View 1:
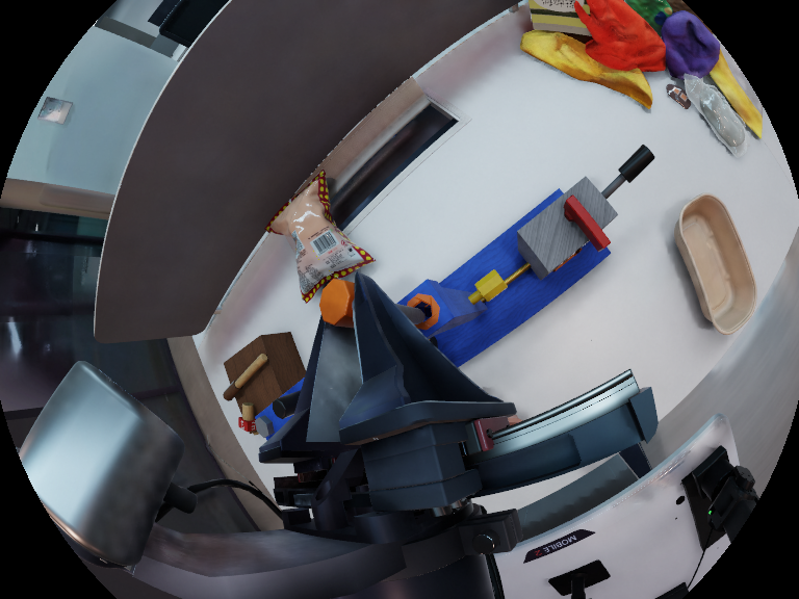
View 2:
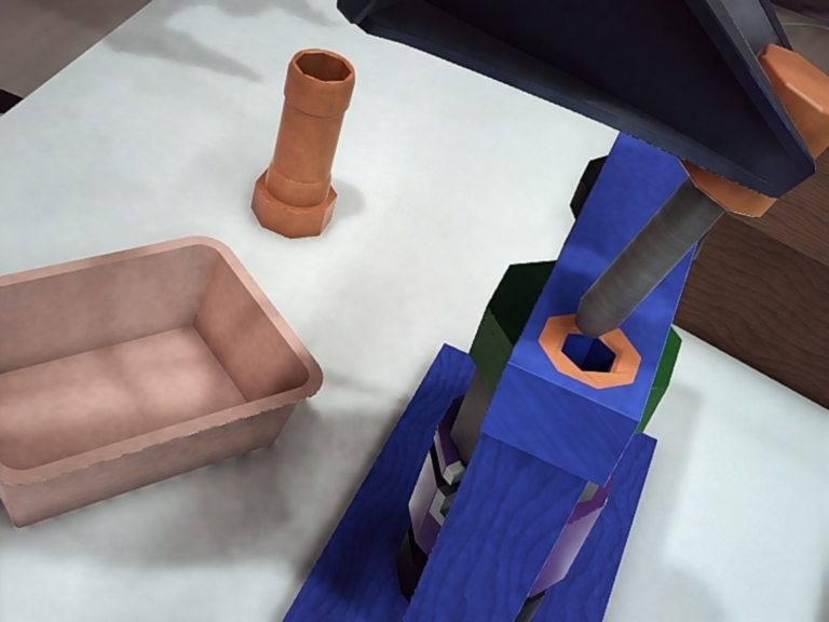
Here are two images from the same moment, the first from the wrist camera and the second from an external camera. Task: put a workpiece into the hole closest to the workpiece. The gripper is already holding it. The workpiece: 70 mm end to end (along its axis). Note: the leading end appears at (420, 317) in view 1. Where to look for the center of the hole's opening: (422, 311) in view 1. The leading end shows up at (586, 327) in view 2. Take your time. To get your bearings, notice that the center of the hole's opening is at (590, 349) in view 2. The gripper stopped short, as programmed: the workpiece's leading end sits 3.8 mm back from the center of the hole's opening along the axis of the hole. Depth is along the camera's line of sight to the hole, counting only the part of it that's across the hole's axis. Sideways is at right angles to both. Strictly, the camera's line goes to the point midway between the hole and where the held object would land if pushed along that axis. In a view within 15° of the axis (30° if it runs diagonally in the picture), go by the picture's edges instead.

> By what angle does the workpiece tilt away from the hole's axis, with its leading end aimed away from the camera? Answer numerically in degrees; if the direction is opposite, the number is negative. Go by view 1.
-12
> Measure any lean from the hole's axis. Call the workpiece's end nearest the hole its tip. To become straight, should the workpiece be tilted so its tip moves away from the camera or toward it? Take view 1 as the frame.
It should be tilted so its tip moves away from the camera.
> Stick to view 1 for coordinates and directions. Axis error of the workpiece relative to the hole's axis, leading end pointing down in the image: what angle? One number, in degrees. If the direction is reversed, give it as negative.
10
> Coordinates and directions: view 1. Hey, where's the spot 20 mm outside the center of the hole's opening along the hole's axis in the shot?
(410, 313)
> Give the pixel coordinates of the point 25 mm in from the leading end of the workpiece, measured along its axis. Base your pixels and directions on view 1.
(396, 312)
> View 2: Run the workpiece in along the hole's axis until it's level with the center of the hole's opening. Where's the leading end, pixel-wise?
(580, 340)
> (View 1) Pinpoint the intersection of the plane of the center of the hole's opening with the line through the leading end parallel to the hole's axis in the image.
(422, 316)
